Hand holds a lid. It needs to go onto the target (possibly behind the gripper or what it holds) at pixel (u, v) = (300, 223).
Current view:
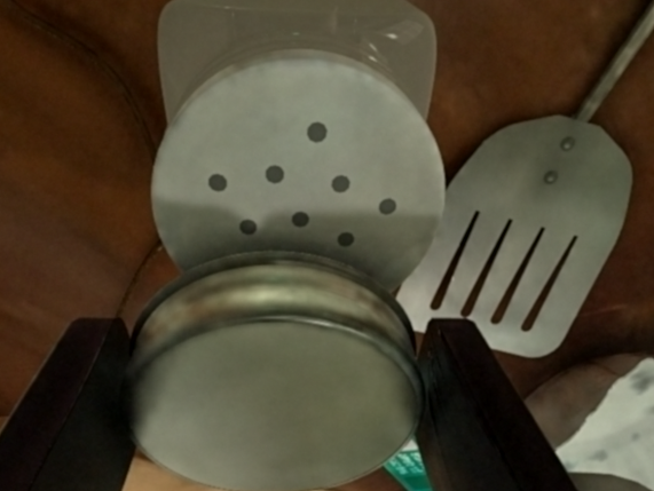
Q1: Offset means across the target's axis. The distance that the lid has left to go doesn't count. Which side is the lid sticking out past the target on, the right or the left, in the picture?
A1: left
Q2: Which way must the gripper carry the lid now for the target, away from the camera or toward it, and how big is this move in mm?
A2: Toward the camera, 23.1 mm.
